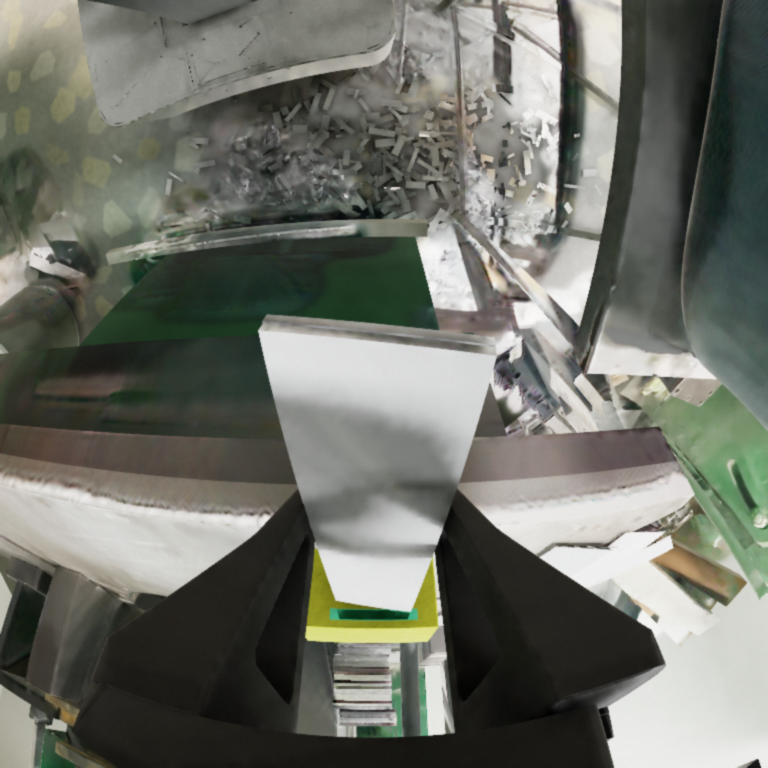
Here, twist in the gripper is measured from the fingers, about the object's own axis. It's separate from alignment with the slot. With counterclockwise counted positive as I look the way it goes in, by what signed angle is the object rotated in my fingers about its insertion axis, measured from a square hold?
-9°
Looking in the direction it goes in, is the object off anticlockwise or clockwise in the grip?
clockwise
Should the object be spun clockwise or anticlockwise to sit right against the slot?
anticlockwise
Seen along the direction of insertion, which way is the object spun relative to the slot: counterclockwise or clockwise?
It's spun clockwise.
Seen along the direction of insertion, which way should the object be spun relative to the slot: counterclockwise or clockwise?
It should be spun counterclockwise.
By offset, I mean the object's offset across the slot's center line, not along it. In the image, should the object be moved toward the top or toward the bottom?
Bottom
